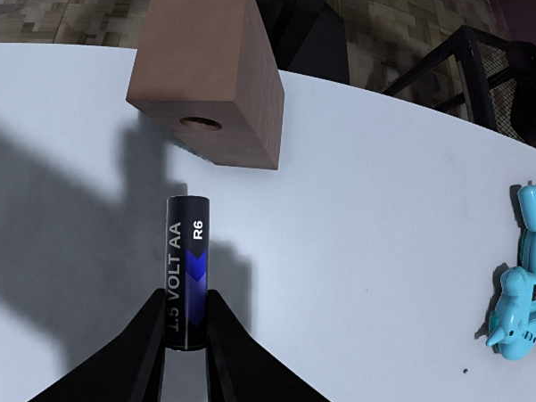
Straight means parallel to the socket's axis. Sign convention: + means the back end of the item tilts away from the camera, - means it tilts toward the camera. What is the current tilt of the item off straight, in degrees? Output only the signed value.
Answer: -6
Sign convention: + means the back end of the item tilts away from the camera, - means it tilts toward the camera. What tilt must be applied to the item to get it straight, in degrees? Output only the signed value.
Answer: +6
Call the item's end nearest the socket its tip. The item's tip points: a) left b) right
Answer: a
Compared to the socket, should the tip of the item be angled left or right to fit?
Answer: Right.
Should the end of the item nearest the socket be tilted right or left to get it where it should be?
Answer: right
